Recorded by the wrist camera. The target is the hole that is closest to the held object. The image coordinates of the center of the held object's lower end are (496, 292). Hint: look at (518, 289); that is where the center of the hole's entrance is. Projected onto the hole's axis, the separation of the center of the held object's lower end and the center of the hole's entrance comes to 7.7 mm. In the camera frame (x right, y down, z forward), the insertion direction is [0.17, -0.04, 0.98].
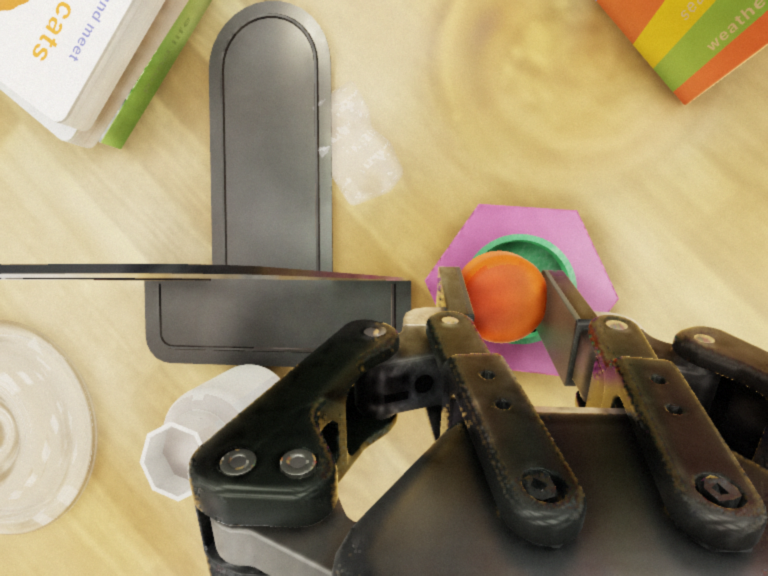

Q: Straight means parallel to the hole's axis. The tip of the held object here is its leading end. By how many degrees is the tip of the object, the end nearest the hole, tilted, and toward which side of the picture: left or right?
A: 10° to the left

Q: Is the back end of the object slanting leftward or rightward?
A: It slants rightward.

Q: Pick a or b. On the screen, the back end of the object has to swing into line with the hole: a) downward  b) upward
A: b

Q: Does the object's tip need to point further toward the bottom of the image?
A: Yes
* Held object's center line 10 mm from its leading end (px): (503, 299)
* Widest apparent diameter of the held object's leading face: 87 px
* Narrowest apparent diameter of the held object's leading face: 82 px
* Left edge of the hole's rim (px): (468, 289)
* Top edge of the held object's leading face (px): (498, 250)
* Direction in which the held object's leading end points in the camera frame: [0.00, -0.22, 0.98]
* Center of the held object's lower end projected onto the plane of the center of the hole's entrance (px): (495, 291)
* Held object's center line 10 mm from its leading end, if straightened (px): (498, 294)
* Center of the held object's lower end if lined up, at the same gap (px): (521, 290)
